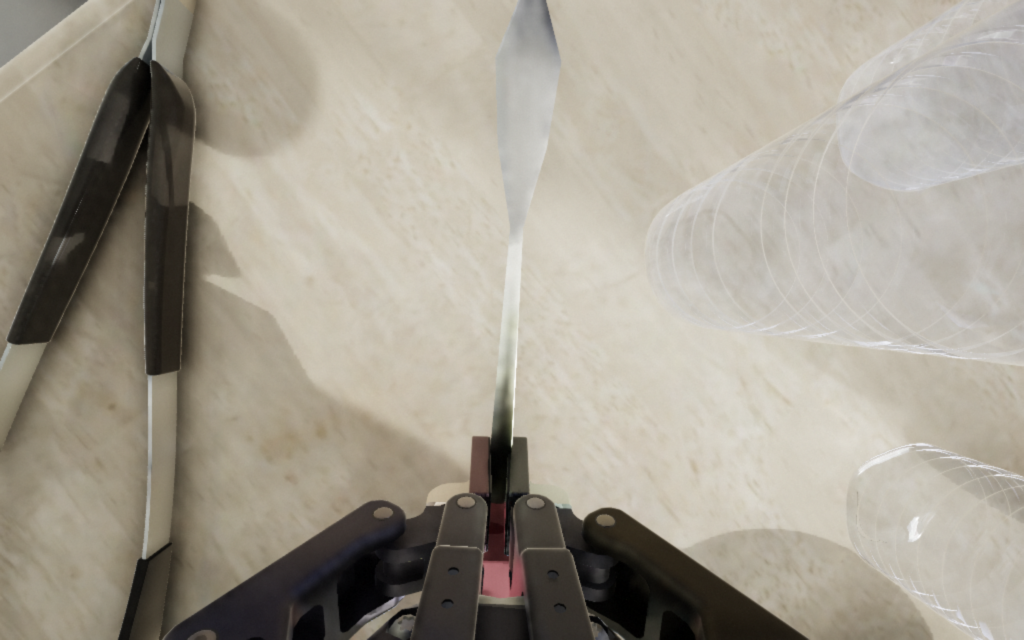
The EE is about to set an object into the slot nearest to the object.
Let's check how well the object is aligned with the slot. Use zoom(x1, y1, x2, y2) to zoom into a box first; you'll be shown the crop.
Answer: zoom(430, 430, 550, 550)
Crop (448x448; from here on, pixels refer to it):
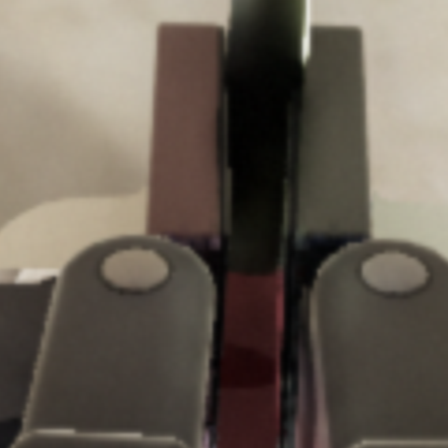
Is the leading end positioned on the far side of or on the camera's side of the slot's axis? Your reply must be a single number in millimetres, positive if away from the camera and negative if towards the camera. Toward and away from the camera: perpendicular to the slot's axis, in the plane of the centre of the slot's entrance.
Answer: 2
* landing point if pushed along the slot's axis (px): (245, 354)
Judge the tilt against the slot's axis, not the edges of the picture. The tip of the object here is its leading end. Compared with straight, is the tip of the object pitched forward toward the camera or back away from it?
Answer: The tip is pitched forward toward the camera.
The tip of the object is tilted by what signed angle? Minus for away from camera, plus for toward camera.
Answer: +6.4°
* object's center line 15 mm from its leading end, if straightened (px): (261, 134)
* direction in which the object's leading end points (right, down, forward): [-0.07, 0.97, 0.23]
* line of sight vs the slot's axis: 48.3°
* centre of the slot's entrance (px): (220, 364)
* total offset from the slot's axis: 3 mm
